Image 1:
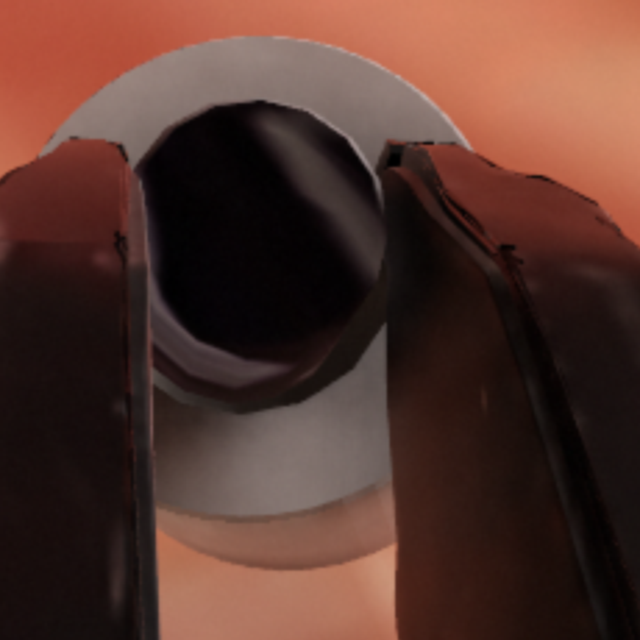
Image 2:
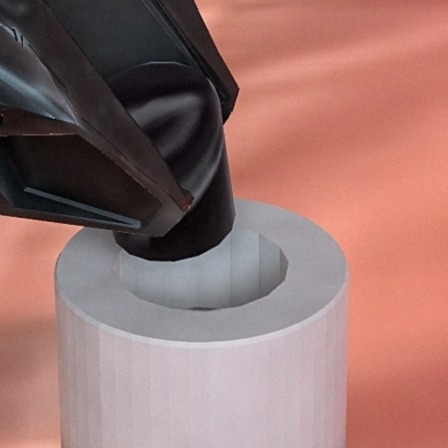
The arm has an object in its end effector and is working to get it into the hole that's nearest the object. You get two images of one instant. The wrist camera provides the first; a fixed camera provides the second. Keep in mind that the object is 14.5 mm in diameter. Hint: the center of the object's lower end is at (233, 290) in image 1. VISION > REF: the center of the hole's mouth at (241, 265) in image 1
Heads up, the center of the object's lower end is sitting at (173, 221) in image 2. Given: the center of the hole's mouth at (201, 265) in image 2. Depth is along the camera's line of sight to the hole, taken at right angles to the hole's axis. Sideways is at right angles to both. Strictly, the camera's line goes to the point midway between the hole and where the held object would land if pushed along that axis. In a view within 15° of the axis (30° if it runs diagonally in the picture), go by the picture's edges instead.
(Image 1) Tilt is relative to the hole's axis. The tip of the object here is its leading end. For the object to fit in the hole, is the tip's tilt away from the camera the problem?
Yes
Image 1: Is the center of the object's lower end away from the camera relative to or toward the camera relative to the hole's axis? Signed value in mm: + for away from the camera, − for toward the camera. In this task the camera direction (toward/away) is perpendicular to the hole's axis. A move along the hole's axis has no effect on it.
-3.1
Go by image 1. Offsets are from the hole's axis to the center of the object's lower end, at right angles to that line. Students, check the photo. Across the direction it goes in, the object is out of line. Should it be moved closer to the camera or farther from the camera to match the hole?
Farther
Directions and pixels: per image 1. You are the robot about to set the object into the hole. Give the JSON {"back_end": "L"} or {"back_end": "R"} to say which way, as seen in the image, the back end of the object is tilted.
{"back_end": "R"}
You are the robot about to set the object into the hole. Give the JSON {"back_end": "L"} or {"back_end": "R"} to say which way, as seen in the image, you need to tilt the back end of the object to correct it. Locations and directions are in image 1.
{"back_end": "L"}
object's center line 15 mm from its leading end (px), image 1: (251, 230)
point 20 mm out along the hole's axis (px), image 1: (197, 167)
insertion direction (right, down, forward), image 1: [0.28, 0.33, 0.90]
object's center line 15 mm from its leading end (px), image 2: (157, 120)
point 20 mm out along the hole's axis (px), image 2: (199, 115)
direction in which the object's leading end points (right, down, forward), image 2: [0.14, 0.78, 0.62]
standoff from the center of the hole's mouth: 5.5 mm
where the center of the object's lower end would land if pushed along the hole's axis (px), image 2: (173, 261)
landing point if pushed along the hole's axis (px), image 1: (244, 313)
